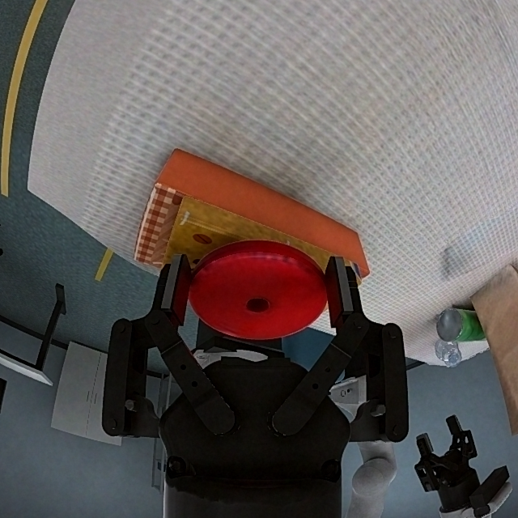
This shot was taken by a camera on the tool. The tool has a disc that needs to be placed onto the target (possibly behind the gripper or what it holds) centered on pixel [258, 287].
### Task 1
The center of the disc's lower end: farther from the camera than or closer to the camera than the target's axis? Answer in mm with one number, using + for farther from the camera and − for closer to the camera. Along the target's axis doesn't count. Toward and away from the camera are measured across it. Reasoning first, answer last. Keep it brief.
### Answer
Leading end at [258, 290], target at [258, 287]
Gap along the axis ≈ 14.4 mm
Pushed straight on, it lands at [258, 274]
Its miss has a component of 13.5 px closer to the camera
Scale that way ≈ 0.74 px/mm
Offset = 13.5 / 0.74 = 18.2 mm
So: -18.2

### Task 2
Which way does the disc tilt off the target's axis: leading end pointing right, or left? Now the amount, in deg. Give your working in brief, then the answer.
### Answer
Leading end at [258, 290]
10 mm back along its center line: [257, 302]
If it were straight, that would be at [258, 303]
The difference has a component of 0.3 px left
At about 1.49 px/mm, that's 0.3 / 1.49 = 0.2 mm
Its tail end leans asin(0.2 / 10) = 1° that way, so its leading end points right
So: right, 1 deg

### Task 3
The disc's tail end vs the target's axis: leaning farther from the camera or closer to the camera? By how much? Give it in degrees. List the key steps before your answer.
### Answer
If it were straight, the disc would be seen about 58° from end-on
It's seen about 49° from end-on
Its tail end leans 58 - 49 = 9° closer to the camera, so its leading end points farther from the camera
So: closer, 9 deg
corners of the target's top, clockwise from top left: [177, 217], [368, 279], [304, 326], [155, 291]
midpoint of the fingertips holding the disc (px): [258, 256]
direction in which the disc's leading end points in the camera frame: [0.01, -0.67, 0.74]
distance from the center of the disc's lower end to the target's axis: 18.2 mm
